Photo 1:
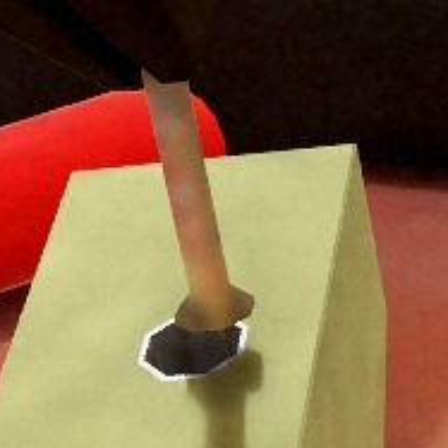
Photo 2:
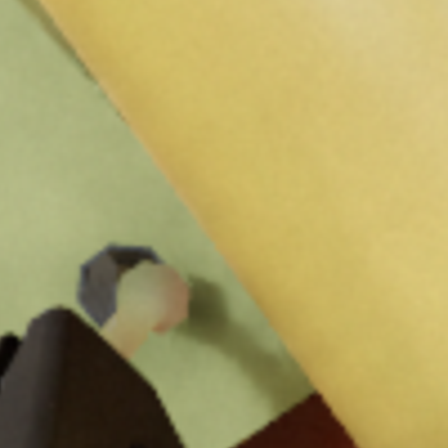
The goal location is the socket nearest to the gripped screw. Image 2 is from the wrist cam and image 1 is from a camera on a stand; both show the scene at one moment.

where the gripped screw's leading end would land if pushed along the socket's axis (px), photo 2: (157, 280)
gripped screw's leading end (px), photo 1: (217, 322)
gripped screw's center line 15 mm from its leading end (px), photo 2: (119, 338)
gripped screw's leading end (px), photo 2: (155, 294)
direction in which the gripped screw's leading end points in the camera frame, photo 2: [0.31, -0.24, 0.92]
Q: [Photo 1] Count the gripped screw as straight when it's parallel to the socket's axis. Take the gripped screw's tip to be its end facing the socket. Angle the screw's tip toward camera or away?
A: away
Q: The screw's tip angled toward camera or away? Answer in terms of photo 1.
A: toward
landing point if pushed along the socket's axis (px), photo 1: (224, 349)
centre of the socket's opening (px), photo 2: (126, 289)
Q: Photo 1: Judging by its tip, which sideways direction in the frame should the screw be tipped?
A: Right
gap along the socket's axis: 3.4 mm
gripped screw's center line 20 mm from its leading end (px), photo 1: (174, 124)
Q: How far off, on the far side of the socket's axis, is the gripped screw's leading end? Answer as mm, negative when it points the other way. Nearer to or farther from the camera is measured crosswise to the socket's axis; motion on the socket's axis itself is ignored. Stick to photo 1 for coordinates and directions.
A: -2.2
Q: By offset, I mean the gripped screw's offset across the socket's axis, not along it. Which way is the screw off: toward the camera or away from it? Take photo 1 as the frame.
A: Toward the camera, 2.2 mm.
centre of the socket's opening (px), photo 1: (192, 344)
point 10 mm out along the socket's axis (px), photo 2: (119, 332)
